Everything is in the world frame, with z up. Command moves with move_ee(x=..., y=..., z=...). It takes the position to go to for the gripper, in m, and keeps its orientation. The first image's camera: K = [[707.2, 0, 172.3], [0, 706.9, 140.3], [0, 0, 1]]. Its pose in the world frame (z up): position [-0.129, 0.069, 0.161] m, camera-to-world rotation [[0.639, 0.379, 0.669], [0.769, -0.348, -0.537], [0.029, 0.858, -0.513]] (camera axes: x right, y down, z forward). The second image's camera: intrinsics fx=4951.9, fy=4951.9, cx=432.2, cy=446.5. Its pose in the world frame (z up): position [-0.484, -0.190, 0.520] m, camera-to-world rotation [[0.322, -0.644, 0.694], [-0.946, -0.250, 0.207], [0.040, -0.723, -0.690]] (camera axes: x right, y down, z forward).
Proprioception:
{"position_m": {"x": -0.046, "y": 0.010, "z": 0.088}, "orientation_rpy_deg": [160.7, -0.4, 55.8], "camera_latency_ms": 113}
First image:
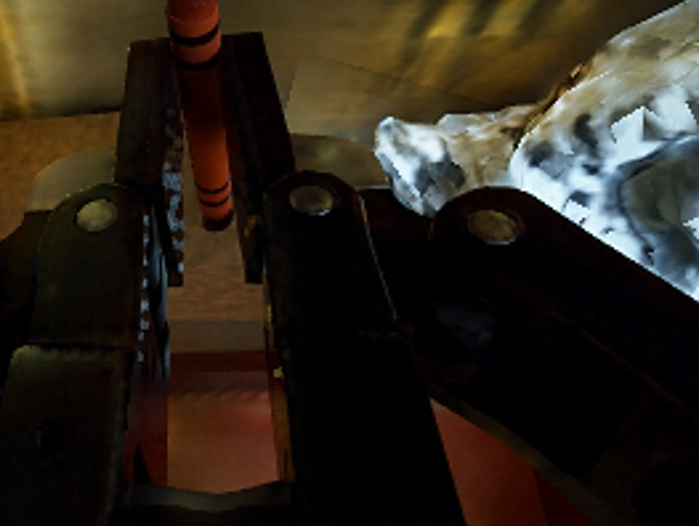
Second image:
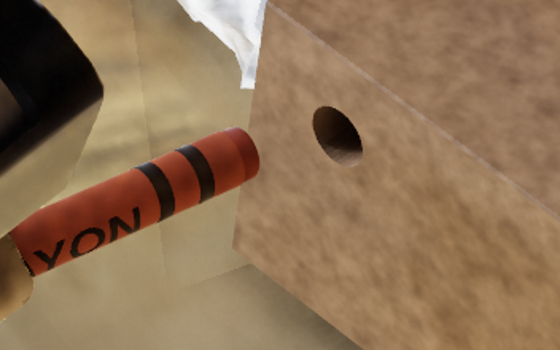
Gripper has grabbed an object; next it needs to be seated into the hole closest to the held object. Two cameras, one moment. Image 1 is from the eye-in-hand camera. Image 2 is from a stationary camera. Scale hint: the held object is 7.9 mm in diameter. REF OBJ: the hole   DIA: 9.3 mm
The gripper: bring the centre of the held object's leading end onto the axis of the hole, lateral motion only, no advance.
move_ee(x=-0.047, y=0.007, z=0.084)
